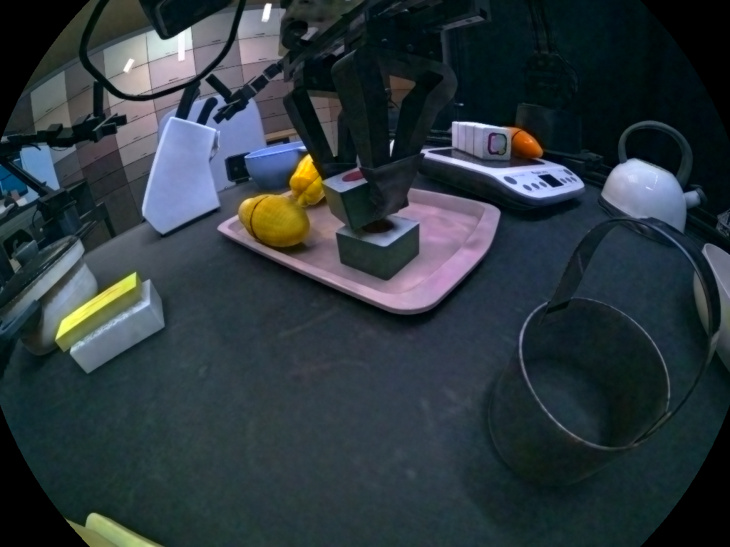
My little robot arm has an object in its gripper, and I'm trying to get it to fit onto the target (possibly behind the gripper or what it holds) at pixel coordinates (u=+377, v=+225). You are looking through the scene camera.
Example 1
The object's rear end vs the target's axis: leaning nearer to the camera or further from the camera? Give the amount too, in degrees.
nearer, 1°
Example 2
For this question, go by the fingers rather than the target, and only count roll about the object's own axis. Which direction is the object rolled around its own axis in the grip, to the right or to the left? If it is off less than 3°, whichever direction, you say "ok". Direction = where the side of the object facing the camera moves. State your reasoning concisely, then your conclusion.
Across its leading end, its midline runs from (340, 221) to (393, 198)
Square in the fingers, that would run from (342, 222) to (391, 198)
So it's rolled about 7° to the left
Answer: left
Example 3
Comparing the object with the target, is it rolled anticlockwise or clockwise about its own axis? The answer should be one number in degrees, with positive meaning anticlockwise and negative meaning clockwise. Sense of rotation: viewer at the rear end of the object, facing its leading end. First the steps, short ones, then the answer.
Across its leading end, its midline runs from (340, 221) to (393, 198)
Matched to the target, that would run from (348, 224) to (385, 197)
So it's rolled about 25° clockwise
Answer: -25
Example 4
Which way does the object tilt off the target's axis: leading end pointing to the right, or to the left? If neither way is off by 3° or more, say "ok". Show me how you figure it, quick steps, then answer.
Leading end at (368, 209)
20 mm back along its center line: (359, 177)
If it were straight, that would be at (364, 176)
The difference has a component of 5.9 px to the left
At about 1.8 px/mm, that's 5.9 / 1.8 = 3.3 mm
Its rear end leans asin(3.3 / 20) = 9° that way, so its leading end points to the right
Answer: right
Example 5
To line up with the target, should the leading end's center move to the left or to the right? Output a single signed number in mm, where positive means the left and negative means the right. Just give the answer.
-4.9
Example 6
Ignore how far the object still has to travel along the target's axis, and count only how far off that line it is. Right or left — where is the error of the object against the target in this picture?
Left
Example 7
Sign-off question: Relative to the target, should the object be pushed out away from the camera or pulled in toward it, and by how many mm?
In toward the camera, 6.4 mm
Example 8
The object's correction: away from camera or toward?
Toward the camera.
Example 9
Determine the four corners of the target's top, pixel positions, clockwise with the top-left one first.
(333, 230), (372, 209), (421, 220), (385, 246)
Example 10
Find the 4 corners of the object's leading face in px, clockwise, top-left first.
(330, 213), (379, 192), (411, 206), (353, 231)
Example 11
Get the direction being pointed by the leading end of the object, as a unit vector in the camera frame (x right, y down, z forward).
[0.25, 0.78, 0.57]
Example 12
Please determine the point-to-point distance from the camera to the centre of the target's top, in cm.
15.5 cm
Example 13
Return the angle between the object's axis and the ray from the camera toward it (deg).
68°
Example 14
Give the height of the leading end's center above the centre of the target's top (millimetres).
7.7 mm
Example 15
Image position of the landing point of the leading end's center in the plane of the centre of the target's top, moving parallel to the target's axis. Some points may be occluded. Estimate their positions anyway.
(369, 221)
